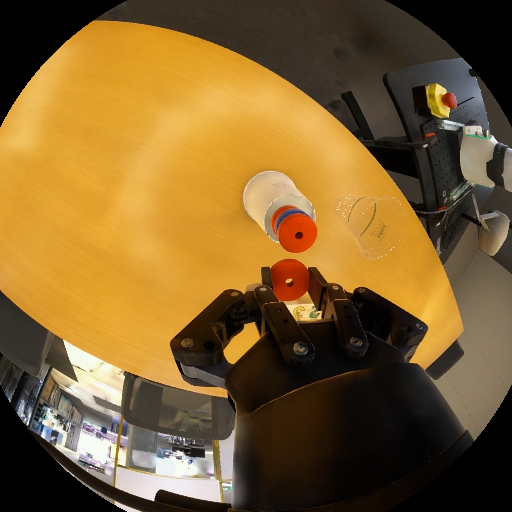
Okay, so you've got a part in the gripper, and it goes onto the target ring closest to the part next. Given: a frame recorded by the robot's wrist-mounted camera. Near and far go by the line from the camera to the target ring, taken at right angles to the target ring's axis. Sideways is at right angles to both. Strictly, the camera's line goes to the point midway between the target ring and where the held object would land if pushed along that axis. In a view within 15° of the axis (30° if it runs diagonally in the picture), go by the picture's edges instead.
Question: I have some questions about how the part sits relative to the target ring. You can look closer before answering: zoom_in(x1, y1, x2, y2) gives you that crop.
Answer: zoom_in(200, 190, 350, 340)
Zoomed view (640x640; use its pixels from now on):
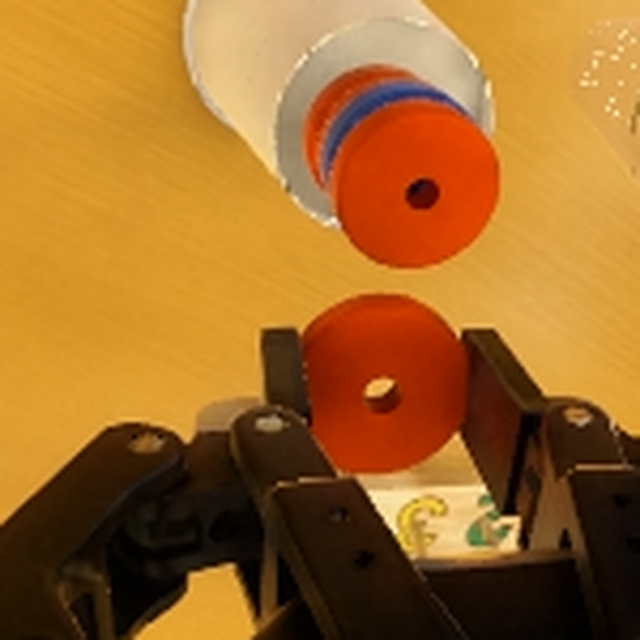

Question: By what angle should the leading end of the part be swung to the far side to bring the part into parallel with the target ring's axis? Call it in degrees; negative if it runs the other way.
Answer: -13

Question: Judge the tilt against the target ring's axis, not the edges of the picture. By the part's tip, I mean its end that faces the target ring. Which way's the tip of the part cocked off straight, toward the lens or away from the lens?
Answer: Away

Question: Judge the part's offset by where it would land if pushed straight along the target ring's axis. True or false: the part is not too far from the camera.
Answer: False

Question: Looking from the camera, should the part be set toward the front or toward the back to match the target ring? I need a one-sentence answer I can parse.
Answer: It should be set toward the front.

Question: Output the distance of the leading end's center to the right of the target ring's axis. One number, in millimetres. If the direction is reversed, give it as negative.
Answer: -28.0

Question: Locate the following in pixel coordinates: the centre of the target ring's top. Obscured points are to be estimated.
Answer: (423, 195)

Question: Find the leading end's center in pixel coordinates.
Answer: (374, 376)

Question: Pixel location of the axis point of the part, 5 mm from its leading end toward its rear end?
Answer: (378, 386)

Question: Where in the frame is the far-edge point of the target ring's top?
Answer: (456, 258)

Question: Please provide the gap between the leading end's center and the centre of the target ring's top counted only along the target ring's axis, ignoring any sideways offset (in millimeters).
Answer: 20.6

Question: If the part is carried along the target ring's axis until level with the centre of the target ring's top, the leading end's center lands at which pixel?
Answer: (351, 323)

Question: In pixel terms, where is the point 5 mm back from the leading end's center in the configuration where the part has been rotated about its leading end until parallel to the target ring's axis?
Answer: (380, 390)

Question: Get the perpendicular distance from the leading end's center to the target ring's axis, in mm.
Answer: 34.0
